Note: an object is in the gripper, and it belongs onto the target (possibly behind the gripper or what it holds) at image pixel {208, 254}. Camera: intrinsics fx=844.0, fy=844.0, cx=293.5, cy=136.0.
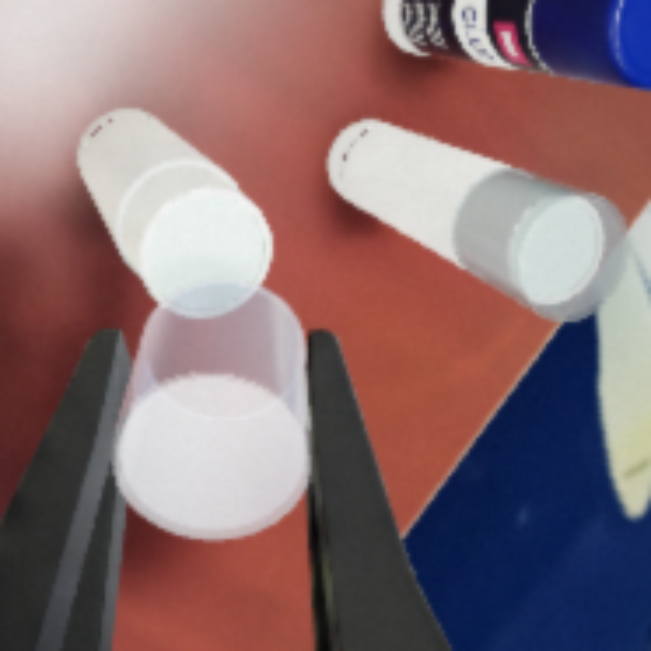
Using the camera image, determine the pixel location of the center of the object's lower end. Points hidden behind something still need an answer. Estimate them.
[223, 352]
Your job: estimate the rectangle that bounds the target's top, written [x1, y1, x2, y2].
[140, 188, 272, 318]
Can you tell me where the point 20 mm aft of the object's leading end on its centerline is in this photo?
[215, 436]
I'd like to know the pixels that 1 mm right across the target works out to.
6.0
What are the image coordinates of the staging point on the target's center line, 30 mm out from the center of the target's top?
[263, 321]
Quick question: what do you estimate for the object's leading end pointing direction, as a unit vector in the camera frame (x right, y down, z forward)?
[-0.02, -0.30, 0.95]
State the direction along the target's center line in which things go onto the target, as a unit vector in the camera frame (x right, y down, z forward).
[-0.34, -0.16, 0.93]
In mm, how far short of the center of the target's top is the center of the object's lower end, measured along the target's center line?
13.8 mm
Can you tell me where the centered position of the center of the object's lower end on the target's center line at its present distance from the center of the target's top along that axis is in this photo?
[230, 281]
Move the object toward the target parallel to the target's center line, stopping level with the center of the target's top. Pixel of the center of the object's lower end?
[202, 319]
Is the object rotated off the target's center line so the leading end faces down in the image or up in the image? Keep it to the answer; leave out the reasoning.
Up
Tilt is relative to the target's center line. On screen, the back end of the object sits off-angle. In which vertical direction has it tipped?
Down
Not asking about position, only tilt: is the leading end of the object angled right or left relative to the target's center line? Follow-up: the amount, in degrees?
Right, 18°
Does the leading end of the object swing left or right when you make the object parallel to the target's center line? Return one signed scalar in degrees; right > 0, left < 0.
-18
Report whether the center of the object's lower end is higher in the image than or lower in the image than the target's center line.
Lower
